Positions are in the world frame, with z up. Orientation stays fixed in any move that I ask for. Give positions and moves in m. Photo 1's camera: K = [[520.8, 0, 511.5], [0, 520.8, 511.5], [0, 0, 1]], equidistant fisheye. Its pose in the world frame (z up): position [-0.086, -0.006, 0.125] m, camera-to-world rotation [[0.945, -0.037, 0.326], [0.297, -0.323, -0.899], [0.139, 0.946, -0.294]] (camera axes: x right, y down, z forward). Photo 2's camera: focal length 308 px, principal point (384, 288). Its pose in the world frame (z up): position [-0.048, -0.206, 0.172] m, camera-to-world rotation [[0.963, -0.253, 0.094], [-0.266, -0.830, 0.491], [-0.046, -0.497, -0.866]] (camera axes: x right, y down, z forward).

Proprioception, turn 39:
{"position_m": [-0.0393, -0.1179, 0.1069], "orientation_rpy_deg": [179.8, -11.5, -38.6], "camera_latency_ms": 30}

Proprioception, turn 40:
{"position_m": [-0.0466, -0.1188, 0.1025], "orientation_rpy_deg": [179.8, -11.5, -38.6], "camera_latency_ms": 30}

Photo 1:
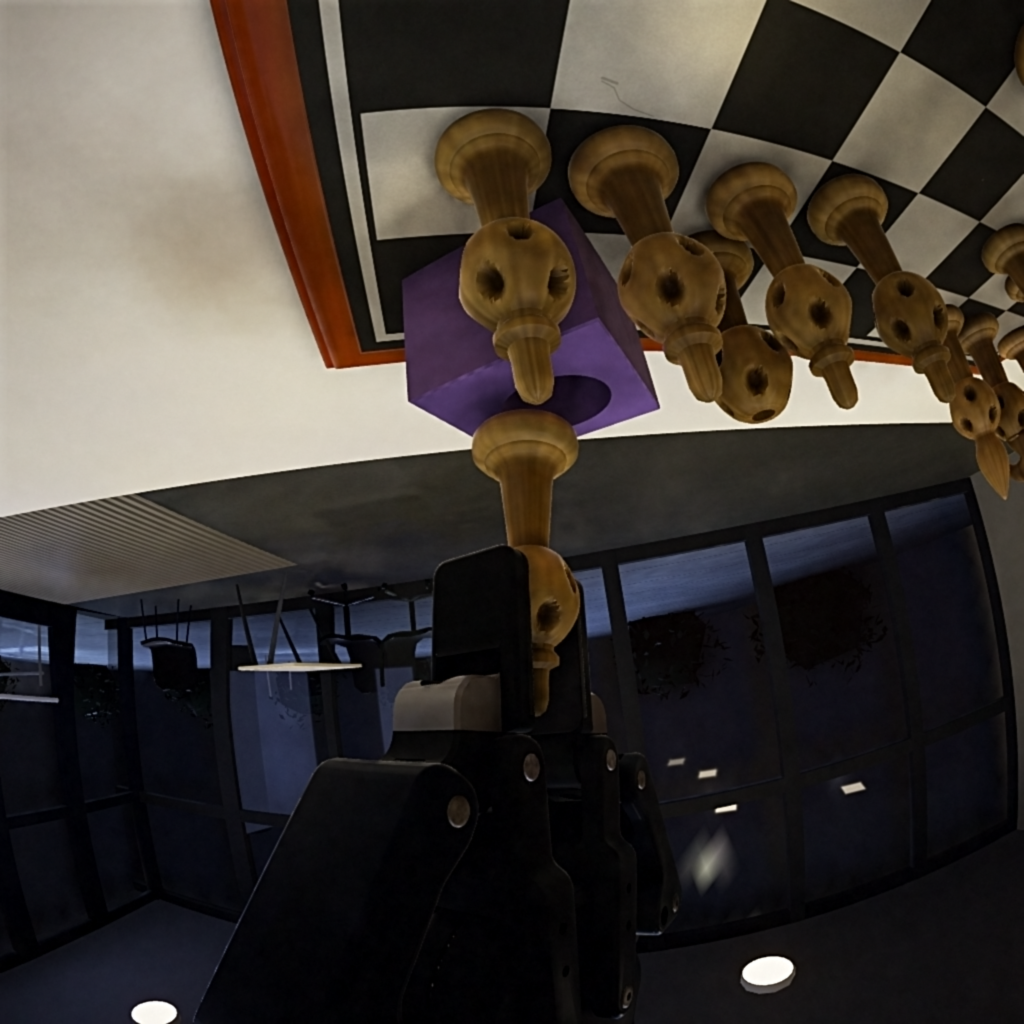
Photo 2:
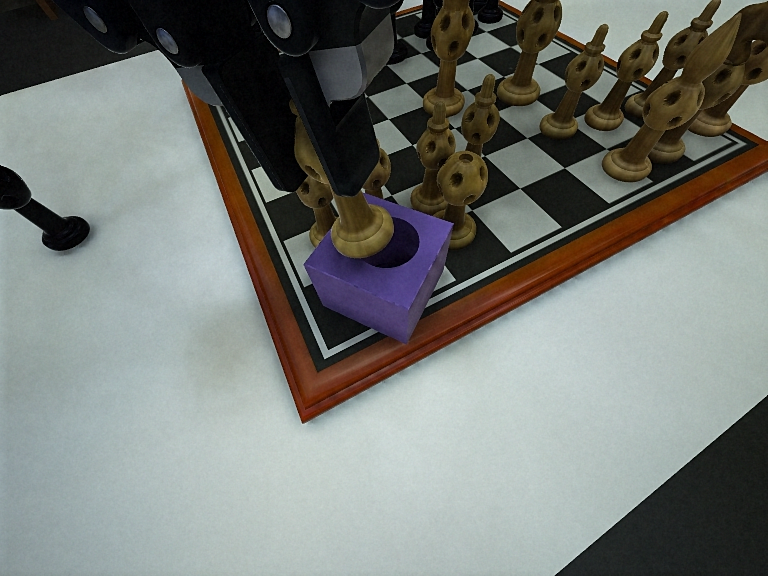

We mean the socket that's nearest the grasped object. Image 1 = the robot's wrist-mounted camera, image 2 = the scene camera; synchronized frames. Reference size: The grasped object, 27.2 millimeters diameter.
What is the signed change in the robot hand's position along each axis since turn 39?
[-0.0073, -0.0009, -0.0044]
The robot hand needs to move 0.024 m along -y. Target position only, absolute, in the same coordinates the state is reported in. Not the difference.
[-0.0466, -0.1428, 0.1025]
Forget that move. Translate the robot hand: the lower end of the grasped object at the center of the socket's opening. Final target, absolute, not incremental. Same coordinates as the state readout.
[-0.0362, -0.1175, 0.0928]
